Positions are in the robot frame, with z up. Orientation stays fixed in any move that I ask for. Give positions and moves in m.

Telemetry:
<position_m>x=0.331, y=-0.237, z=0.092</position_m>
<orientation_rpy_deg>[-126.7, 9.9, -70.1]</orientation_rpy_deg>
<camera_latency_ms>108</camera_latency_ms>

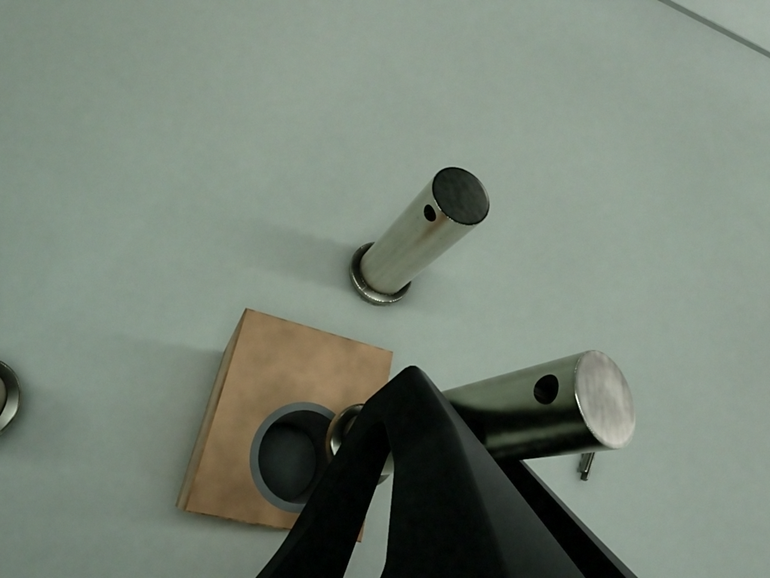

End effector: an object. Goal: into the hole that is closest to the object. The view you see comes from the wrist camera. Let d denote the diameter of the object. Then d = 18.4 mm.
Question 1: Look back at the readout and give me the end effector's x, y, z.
x=0.331, y=-0.237, z=0.092
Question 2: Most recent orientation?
[-126.7, 9.9, -70.1]
